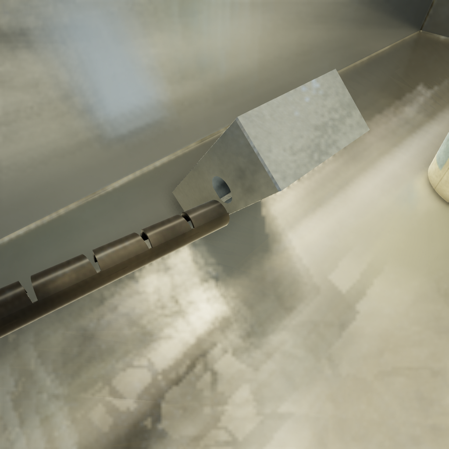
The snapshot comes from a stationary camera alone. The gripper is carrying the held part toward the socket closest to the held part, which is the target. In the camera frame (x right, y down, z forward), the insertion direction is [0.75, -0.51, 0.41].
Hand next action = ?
Tilt the held part's back end 7.5° down in the image and 8.4° away from the camera, pivoting on its leading end. Move the held part 6.7 mm up in the image and 3.6 mm away from the camera. Then guide it straight in.
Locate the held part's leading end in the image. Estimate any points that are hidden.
[220, 212]
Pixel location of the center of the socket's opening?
[221, 190]
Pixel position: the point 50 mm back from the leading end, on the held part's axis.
[80, 275]
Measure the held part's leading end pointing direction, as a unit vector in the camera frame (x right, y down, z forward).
[0.75, -0.37, 0.54]
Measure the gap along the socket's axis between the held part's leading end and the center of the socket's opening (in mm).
7.3 mm
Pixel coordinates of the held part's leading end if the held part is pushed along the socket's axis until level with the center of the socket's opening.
[234, 202]
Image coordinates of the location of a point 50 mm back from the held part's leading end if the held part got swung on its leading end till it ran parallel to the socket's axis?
[92, 295]
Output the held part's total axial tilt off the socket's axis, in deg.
11.2°
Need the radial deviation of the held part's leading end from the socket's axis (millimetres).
7.6 mm
